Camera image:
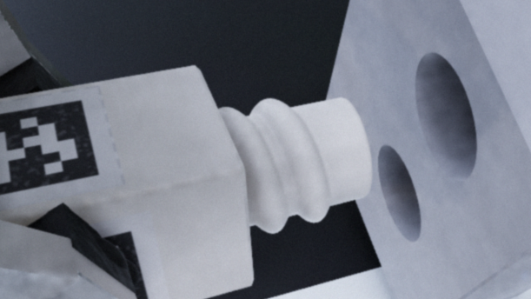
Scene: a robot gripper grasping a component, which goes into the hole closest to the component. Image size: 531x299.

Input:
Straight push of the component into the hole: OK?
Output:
Not yet. Tilt the component's tail end 3 deg down in the image and 3 deg away from the camera, pivoting on its leading end. Shift the component 0.7 mm up in the image. Then push it straight in.

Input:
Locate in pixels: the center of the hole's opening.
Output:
(443, 118)

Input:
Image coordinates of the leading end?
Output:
(353, 147)

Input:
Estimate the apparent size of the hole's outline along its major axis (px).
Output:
132 px

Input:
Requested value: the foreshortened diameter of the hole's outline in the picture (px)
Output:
53 px

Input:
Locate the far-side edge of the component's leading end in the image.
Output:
(338, 151)

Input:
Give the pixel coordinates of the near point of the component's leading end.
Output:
(370, 143)

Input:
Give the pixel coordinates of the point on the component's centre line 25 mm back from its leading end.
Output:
(228, 176)

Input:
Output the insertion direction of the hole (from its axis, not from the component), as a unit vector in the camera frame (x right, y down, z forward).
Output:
[0.91, -0.30, 0.28]

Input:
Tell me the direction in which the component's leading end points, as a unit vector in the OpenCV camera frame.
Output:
[0.91, -0.25, 0.33]

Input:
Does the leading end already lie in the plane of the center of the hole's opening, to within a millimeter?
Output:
no

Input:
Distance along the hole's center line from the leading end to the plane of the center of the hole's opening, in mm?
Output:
20.1 mm

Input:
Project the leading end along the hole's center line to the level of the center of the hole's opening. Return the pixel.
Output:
(443, 121)

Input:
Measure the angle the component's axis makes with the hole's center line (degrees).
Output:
4 deg
